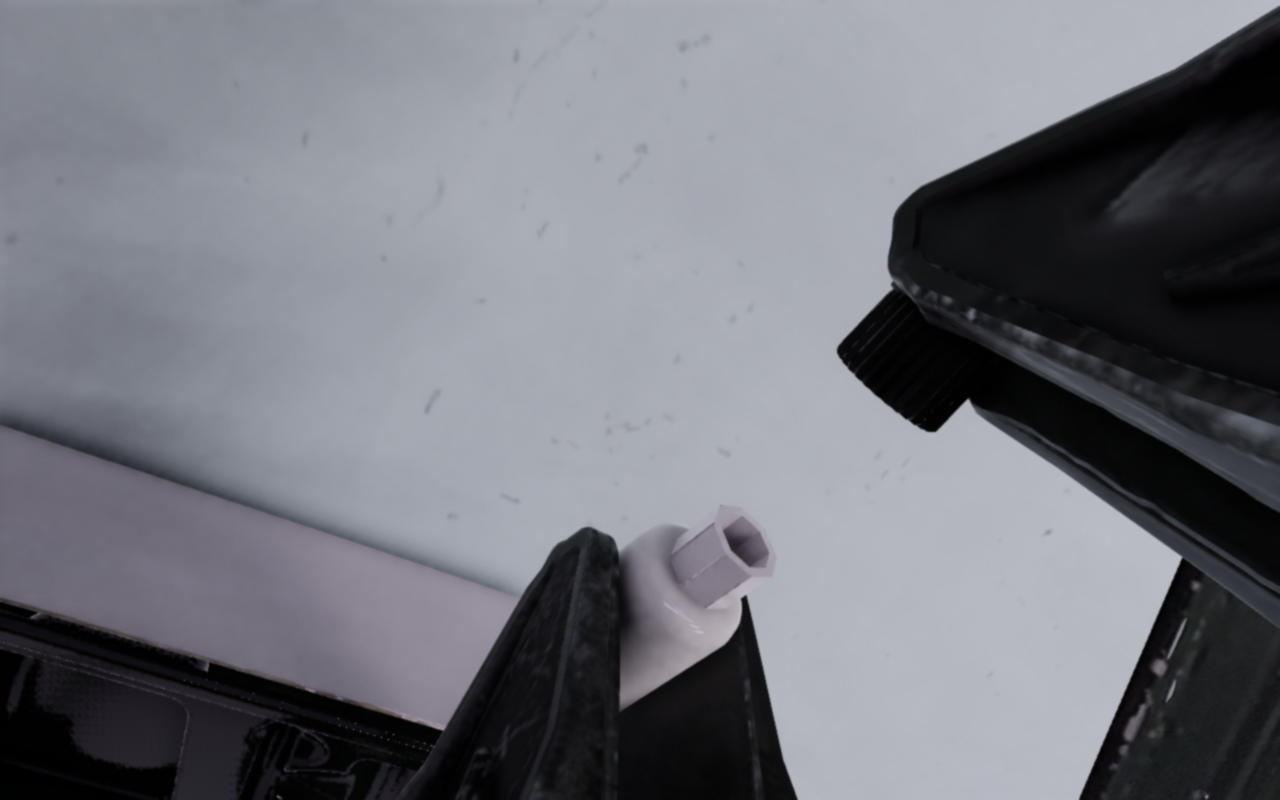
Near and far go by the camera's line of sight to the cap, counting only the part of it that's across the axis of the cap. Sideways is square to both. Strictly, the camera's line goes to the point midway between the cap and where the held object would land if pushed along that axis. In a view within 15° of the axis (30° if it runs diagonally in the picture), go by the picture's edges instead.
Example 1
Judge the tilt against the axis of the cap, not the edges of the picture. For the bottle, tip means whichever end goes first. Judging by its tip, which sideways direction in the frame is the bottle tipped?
Right
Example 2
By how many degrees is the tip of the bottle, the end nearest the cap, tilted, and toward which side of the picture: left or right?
8° to the right
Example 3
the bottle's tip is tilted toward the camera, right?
yes
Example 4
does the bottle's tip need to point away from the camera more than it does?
yes
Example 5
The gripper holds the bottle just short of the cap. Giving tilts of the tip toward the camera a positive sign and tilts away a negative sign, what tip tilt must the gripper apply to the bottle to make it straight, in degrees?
-10°
